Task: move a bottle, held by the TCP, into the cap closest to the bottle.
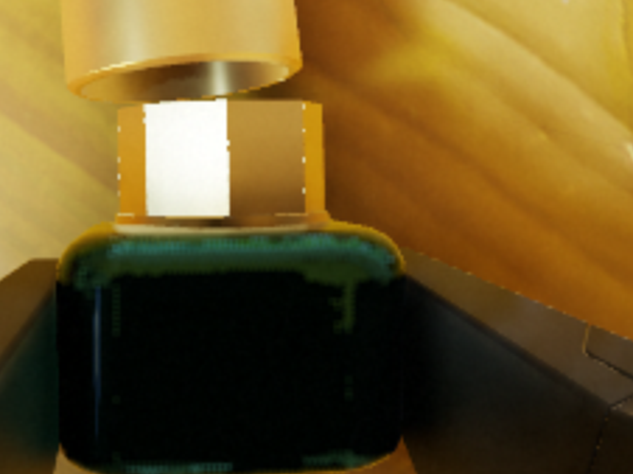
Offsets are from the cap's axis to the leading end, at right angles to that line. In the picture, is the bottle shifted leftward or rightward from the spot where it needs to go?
It's shifted rightward.
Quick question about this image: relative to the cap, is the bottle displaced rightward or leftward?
It's displaced rightward.
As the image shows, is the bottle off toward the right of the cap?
Yes
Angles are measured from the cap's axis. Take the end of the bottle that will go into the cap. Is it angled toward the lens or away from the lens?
Toward the lens
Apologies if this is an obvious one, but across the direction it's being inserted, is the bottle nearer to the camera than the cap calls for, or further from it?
nearer
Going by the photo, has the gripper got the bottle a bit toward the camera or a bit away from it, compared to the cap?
A bit toward the camera, 3.4 mm.
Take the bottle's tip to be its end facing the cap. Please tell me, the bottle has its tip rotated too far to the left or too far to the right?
Too far to the right.
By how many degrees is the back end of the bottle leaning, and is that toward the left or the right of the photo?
5°, toward the left.
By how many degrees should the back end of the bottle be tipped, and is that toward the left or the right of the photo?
5°, toward the right.
